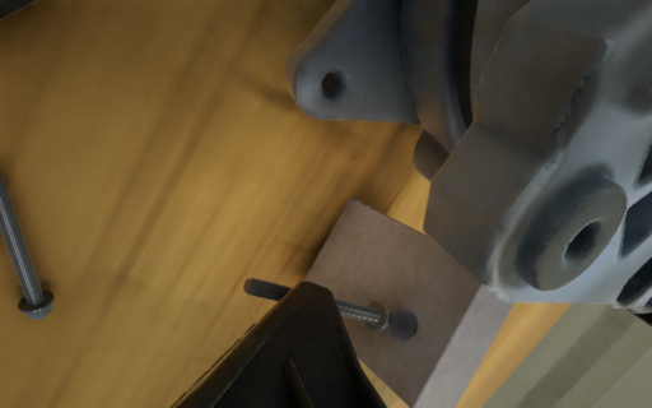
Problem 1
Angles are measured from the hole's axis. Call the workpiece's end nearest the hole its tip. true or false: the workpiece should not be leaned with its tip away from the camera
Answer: false
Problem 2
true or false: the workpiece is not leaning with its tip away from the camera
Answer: true
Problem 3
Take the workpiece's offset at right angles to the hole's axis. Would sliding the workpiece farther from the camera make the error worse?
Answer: Yes
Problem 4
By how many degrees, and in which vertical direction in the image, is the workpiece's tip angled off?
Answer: 3° up
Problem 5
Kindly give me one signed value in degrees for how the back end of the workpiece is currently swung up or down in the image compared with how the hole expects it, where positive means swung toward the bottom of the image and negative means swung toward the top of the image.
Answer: +3°
